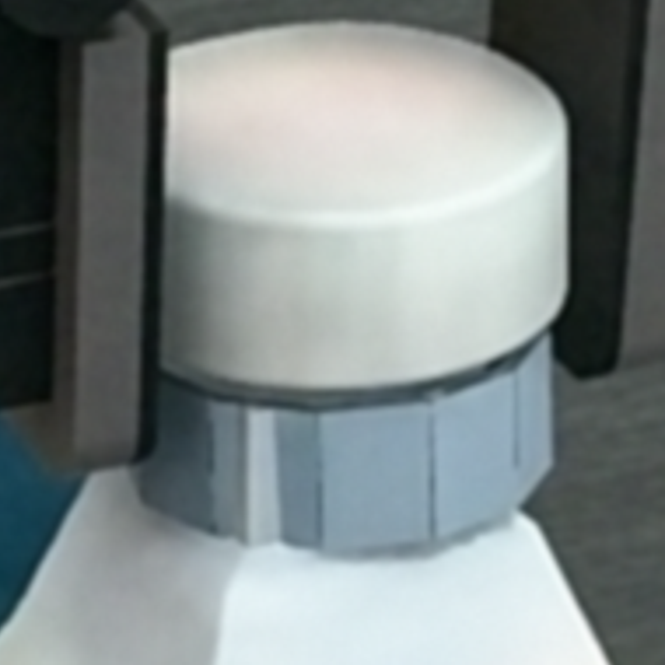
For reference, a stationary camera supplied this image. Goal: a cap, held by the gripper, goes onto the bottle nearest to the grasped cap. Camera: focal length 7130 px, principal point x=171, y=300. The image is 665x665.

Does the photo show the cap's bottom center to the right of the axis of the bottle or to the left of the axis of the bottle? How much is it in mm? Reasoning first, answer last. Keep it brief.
Bottom at x=326, y=286, bottle at x=332, y=328
Gap along the axis ≈ 2.5 mm
Pushed straight on, it lands at x=327, y=317
Its miss has a component of 4.2 px left
Scale that way ≈ 13.35 px/mm
Offset = 4.2 / 13.35 = 0.3 mm
=> left, 0.3 mm

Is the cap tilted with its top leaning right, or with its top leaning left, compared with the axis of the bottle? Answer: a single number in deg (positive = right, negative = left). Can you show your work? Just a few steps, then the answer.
Bottom at x=326, y=286
10 mm back along its center line: x=326, y=164
If it were straight, that would be at x=323, y=162
The difference has a component of 3.5 px right
At about 13.46 px/mm, that's 3.5 / 13.46 = 0.3 mm
Its top leans asin(0.3 / 10) = 2° that way, so its bottom points left
=> 2

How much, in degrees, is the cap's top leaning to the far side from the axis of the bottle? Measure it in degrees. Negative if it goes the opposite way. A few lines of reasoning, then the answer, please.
If it were straight, the cap would be seen about 68° from end-on
It's seen about 65° from end-on
Its top leans 68 - 65 = 3° to the near side, so its bottom points to the far side
=> -3

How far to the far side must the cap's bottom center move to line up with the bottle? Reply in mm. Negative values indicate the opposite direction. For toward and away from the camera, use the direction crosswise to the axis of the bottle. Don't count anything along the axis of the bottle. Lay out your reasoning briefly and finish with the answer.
Bottom at x=326, y=286, bottle at x=332, y=328
Gap along the axis ≈ 2.5 mm
Pushed straight on, it lands at x=327, y=317
Its miss has a component of 11.2 px to the far side
Scale that way ≈ 5.16 px/mm
Offset = 11.2 / 5.16 = 2.2 mm
=> -2.2
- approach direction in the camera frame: [0.03, 0.92, 0.38]
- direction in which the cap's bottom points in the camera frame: [0.01, 0.90, 0.43]
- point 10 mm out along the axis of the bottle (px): x=328, y=204
